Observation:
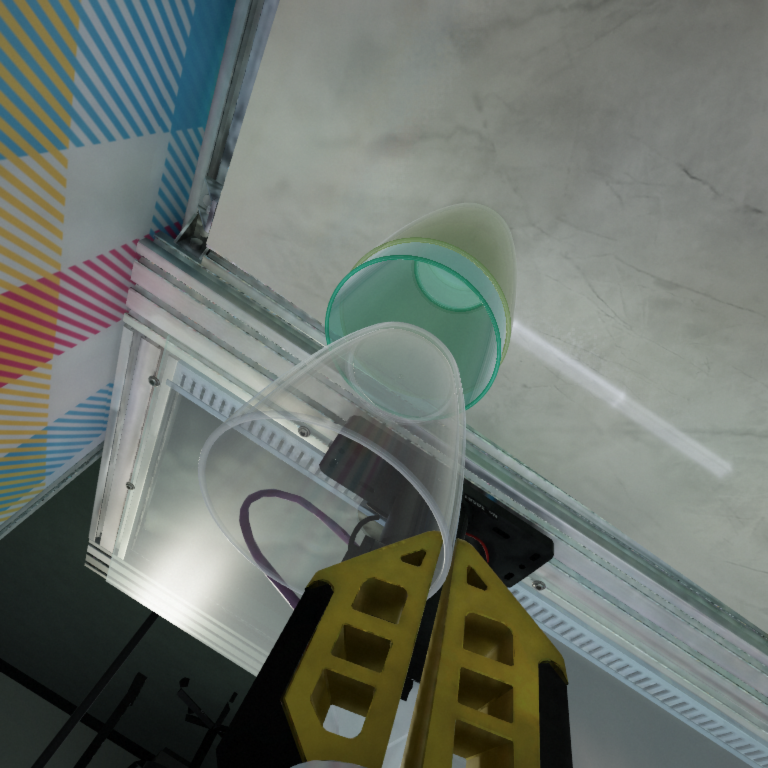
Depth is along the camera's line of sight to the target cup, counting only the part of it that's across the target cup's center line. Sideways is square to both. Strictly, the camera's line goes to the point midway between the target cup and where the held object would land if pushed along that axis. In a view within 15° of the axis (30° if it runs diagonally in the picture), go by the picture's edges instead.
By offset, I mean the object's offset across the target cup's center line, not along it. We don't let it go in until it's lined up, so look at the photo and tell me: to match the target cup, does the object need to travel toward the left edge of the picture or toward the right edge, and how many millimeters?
Toward the left edge, 4 mm
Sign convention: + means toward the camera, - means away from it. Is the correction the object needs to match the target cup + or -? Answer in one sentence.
The correction is +.
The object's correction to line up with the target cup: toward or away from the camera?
Toward
